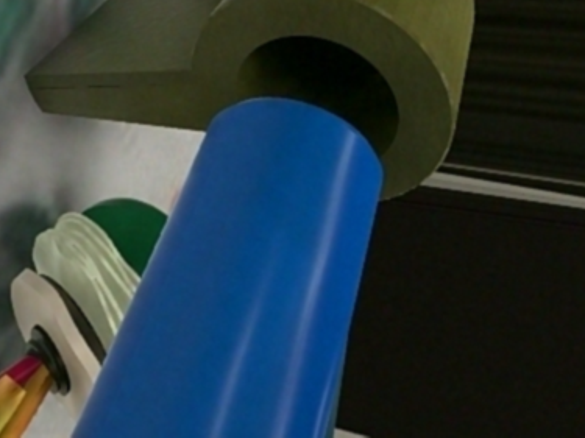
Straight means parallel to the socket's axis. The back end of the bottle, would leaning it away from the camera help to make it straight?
No
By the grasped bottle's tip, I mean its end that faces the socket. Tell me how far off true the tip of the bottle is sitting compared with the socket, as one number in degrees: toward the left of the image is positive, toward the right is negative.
5°
